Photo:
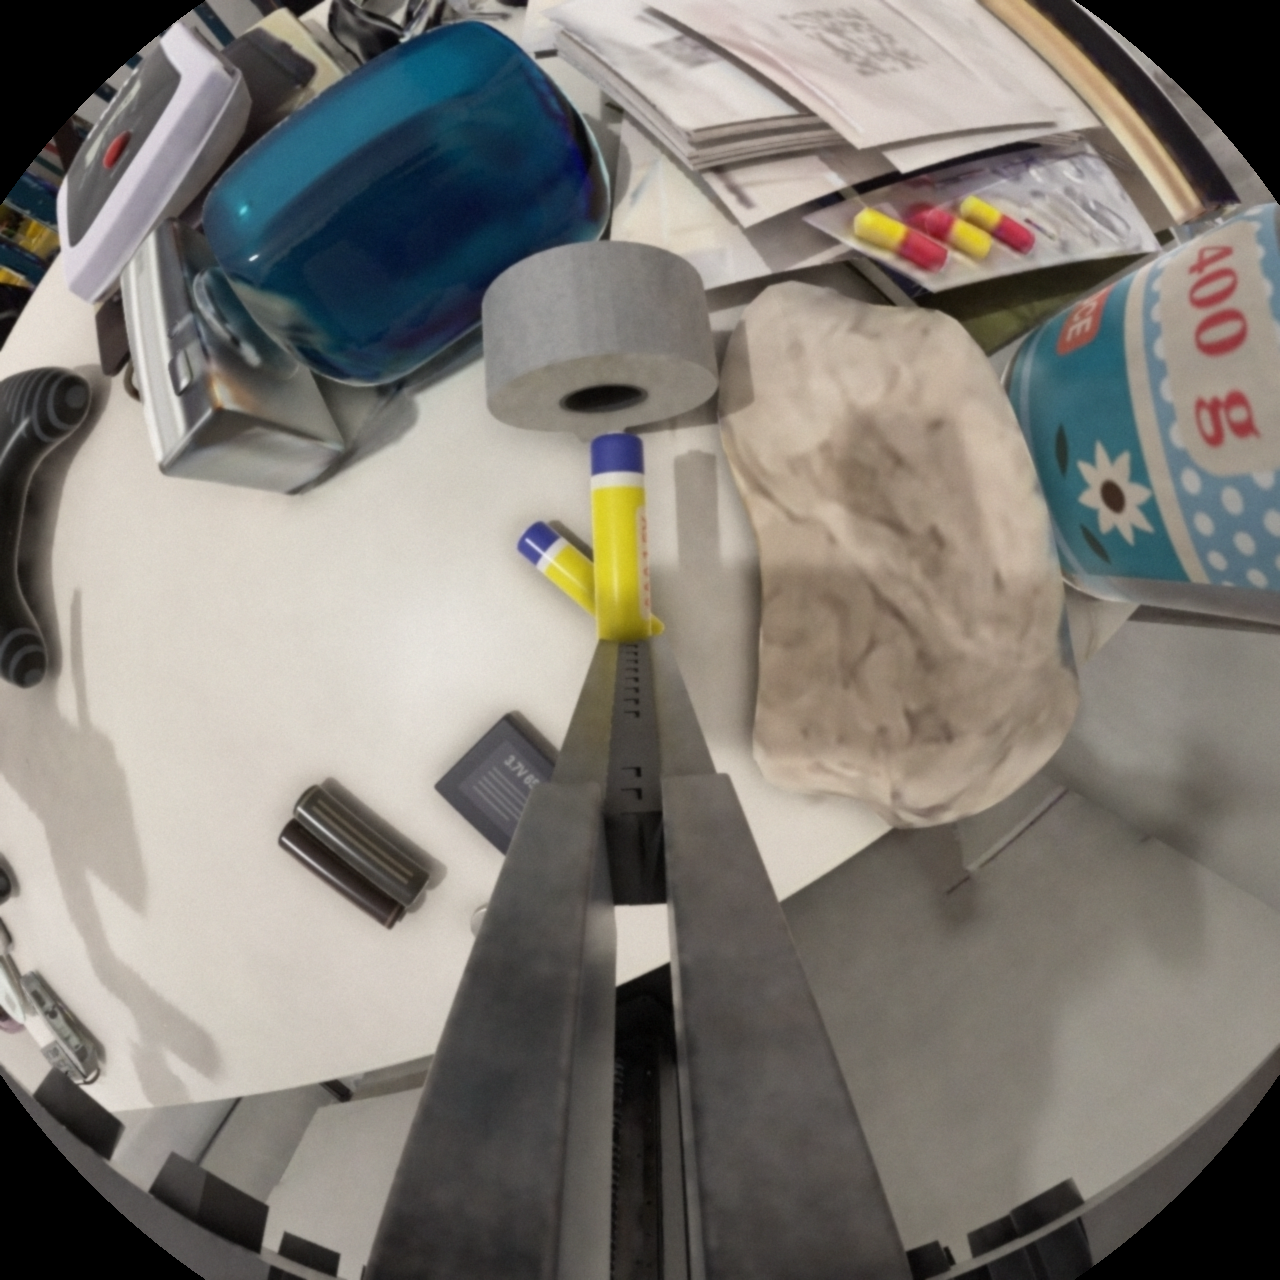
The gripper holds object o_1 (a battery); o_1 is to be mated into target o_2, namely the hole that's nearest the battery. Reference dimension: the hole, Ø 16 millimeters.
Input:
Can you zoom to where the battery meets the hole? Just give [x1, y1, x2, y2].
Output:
[420, 320, 780, 680]
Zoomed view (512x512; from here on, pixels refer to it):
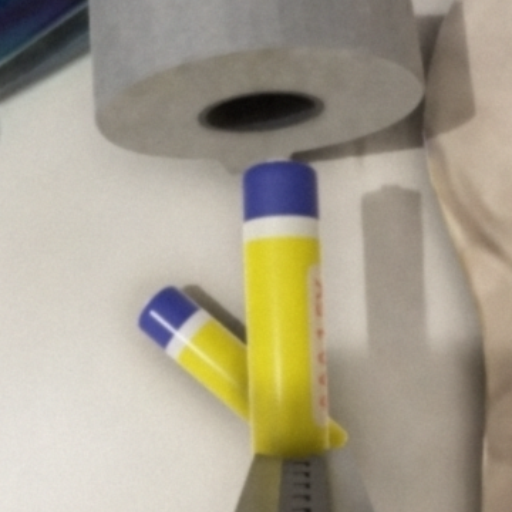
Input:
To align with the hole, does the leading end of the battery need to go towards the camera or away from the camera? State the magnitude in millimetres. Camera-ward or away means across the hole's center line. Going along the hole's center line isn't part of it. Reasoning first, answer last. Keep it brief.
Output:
Leading end at x=279, y=160, hole at x=261, y=113
Gap along the axis ≈ 9.0 mm
Pushed straight in, it lands at x=272, y=99
Its miss has a component of 12.3 px towards the camera
Scale that way ≈ 2.32 px/mm
Offset = 12.3 / 2.32 = 5.3 mm
So: Away, 5.3 mm
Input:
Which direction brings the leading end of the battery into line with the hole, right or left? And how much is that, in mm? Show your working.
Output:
Leading end at x=279, y=160, hole at x=261, y=113
Gap along the axis ≈ 9.0 mm
Pushed straight in, it lands at x=272, y=99
Its miss has a component of 13.1 px right
Scale that way ≈ 7.14 px/mm
Offset = 13.1 / 7.14 = 1.8 mm
So: Left, 1.8 mm
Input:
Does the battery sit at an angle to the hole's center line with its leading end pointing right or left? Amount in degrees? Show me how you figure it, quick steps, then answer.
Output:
Leading end at x=279, y=160
30 mm back along its center line: x=287, y=380
If it were straight, that would be at x=303, y=379
The difference has a component of 15.9 px left
At about 7.53 px/mm, that's 15.9 / 7.53 = 2.1 mm
Its back end leans asin(2.1 / 30) = 4° that way, so its leading end points right
So: Right, 4°
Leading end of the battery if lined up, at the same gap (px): x=267, y=171
